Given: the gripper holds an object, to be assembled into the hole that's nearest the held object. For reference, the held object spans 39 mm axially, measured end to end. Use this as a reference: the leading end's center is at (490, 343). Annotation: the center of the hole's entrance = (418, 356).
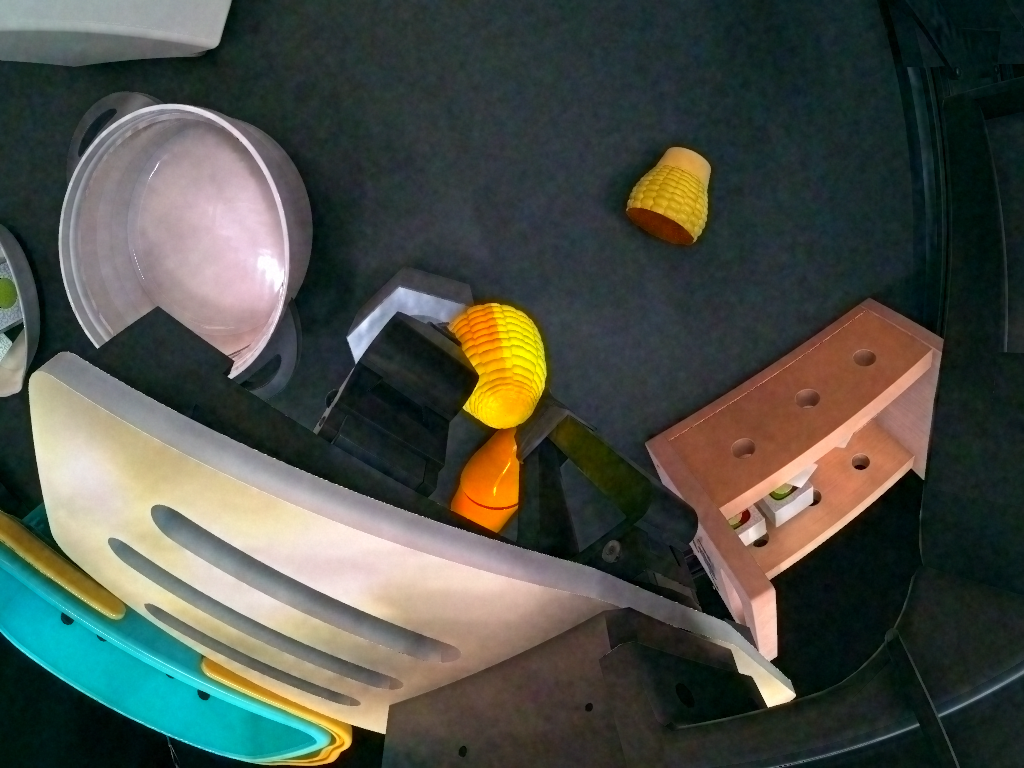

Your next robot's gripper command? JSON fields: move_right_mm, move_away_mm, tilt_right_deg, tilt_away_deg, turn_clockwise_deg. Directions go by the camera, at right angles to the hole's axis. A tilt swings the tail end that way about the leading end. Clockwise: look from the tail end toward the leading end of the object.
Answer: {"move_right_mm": -29.2, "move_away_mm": 12.7, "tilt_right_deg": -1, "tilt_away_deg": -11, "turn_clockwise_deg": 0}
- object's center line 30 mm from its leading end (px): (503, 395)
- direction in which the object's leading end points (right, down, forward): [-0.18, -0.63, 0.75]
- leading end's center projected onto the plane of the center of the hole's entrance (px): (484, 322)
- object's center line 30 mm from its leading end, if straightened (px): (501, 381)
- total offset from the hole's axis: 32 mm
